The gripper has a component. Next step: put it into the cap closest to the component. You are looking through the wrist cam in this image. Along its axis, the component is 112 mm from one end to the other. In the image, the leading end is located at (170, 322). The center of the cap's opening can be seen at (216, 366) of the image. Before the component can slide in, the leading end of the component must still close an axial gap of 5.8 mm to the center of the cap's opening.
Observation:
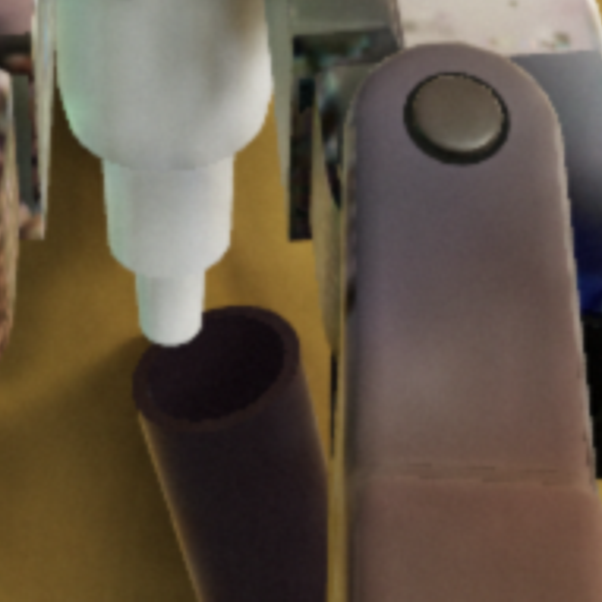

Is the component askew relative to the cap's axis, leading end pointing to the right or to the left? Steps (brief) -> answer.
Leading end at (170, 322)
20 mm back along its center line: (167, 110)
If it were straight, that would be at (111, 109)
The difference has a component of 53.9 px to the right
At about 12.78 px/mm, that's 53.9 / 12.78 = 4.2 mm
Its back end leans asin(4.2 / 20) = 12° that way, so its leading end points to the left
So: left
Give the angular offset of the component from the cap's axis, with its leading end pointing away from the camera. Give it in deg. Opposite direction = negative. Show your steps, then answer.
If it were straight, the component would be seen about 54° from end-on
It's seen about 49° from end-on
Its back end leans 54 - 49 = 5° nearer to the camera, so its leading end points further from the camera
So: 5
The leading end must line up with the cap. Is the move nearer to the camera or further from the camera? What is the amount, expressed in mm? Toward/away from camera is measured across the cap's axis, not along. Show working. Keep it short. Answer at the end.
Leading end at (170, 322), cap at (216, 366)
Gap along the axis ≈ 5.8 mm
Pushed straight in, it lands at (187, 382)
Its miss has a component of 5.2 px nearer to the camera
Scale that way ≈ 8.24 px/mm
Offset = 5.2 / 8.24 = 0.6 mm
So: further, 0.6 mm
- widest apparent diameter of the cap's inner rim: 144 px
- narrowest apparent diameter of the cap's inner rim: 96 px
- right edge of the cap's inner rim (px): (283, 342)
